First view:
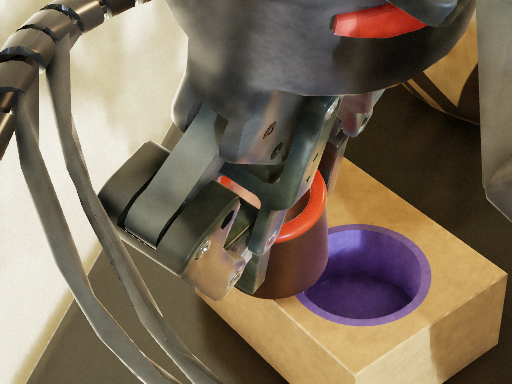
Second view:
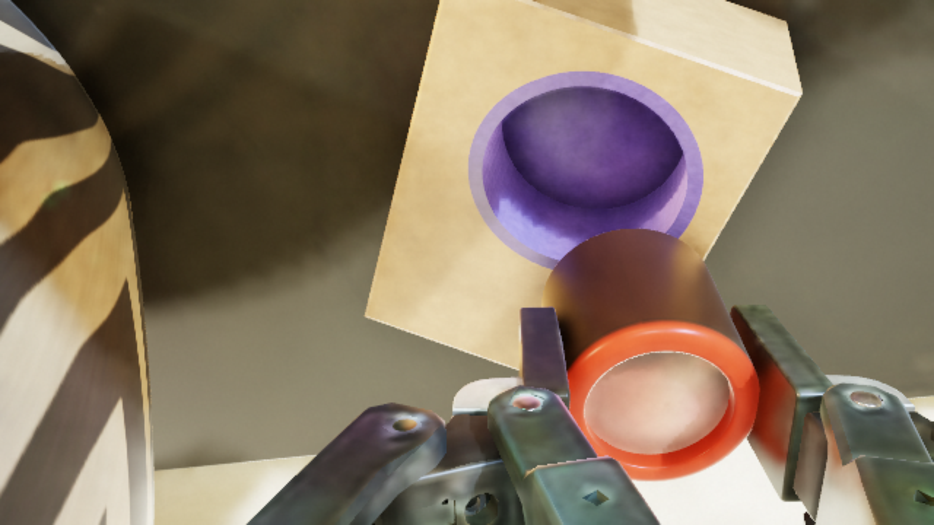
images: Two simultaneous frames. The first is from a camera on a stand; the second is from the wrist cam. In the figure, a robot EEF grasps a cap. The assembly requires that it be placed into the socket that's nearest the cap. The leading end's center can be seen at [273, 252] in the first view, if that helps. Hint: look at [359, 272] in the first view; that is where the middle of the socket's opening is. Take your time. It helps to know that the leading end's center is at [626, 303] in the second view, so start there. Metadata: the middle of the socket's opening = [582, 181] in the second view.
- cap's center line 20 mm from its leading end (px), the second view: [640, 357]
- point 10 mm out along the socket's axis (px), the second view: [577, 207]
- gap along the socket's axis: 5.0 mm
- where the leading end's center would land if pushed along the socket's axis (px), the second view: [628, 289]
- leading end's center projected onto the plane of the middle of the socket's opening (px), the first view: [273, 262]

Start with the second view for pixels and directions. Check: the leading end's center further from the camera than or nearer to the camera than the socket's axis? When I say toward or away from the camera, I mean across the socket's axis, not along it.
further

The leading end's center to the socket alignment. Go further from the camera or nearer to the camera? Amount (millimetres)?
nearer, 27.1 mm

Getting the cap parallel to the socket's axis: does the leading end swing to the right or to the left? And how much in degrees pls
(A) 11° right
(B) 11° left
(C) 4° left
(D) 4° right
A

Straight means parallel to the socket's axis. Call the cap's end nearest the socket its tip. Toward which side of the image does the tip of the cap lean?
Left

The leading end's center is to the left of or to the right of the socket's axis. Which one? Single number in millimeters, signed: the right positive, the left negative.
+13.4

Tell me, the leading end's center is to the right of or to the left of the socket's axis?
right

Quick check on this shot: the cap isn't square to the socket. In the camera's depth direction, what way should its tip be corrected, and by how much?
Toward the camera, 7°

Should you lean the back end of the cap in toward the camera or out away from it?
away
